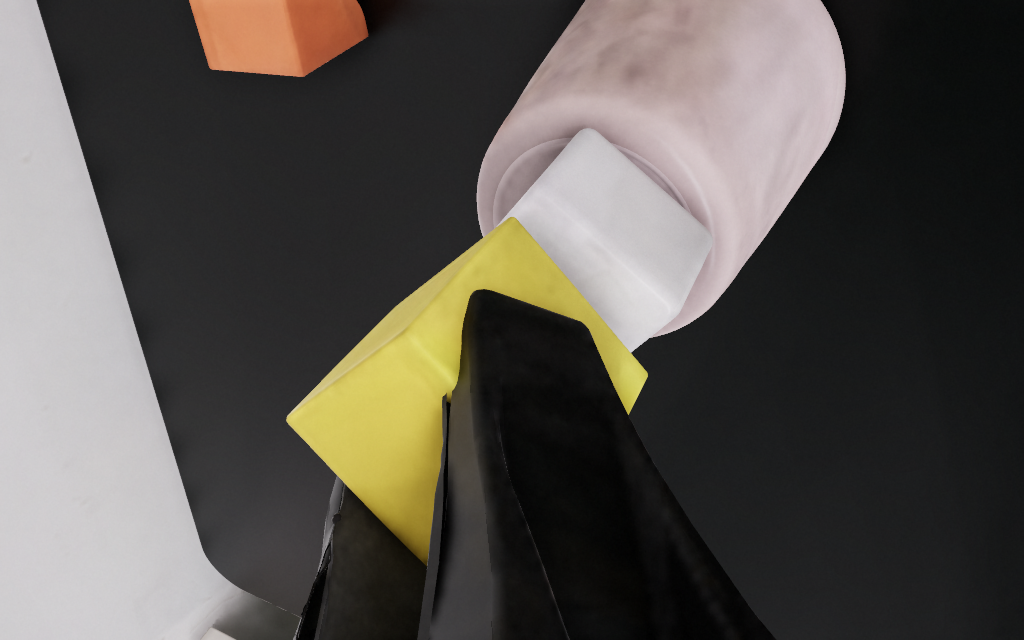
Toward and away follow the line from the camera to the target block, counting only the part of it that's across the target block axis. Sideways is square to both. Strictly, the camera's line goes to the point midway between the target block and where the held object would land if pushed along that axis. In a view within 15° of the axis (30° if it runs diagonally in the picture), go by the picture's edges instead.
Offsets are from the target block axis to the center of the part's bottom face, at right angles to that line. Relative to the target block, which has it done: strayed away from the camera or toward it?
away
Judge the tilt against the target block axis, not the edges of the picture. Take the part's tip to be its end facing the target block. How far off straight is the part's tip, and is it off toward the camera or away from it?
2°, away from the camera
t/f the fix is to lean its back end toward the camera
false
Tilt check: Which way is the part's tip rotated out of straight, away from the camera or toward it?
The tip is rotated 2° away from the camera.
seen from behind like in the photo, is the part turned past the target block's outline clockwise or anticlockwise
clockwise
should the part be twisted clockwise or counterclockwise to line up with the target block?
counterclockwise
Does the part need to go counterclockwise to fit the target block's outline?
Yes
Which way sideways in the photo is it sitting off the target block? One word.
left
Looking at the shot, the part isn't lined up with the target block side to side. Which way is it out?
Left
